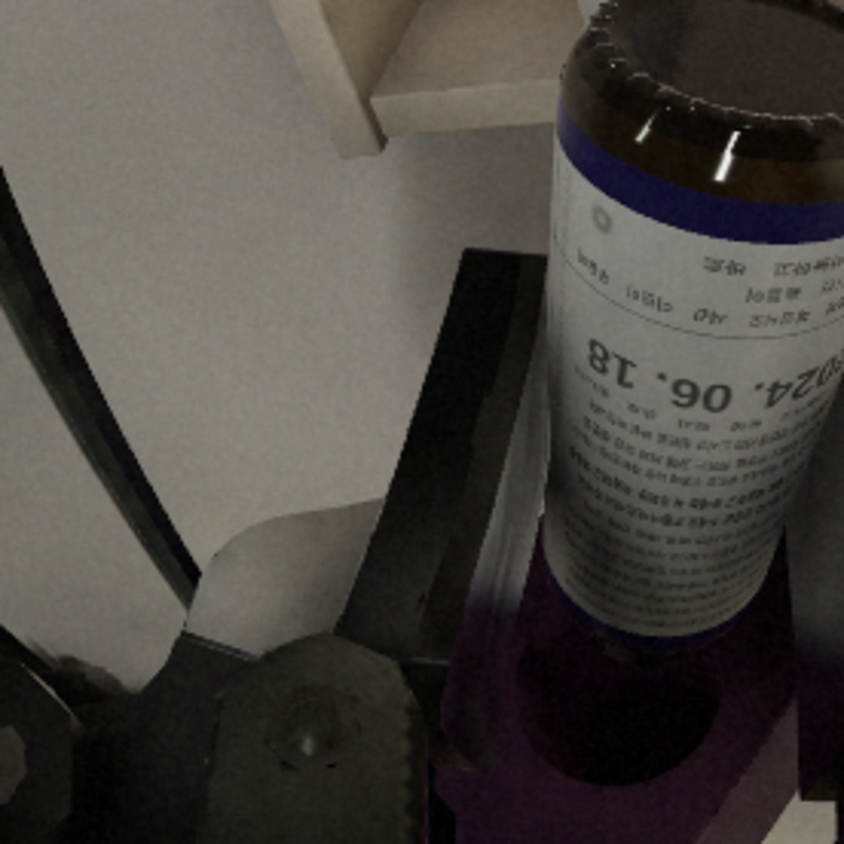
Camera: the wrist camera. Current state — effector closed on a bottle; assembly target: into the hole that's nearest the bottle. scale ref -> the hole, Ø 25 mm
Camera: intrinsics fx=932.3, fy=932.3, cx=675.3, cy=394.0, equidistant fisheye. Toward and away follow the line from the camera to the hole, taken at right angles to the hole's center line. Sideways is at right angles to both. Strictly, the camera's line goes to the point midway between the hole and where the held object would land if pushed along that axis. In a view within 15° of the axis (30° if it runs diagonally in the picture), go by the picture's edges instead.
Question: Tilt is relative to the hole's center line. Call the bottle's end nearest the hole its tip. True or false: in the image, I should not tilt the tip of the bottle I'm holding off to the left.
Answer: True
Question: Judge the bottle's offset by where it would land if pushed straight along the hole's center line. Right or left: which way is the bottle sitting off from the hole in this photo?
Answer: right
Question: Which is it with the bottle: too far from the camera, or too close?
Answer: Too far from the camera, 6.7 mm.
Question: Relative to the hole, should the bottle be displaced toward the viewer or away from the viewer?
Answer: Toward the viewer
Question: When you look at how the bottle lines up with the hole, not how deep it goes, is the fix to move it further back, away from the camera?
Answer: No
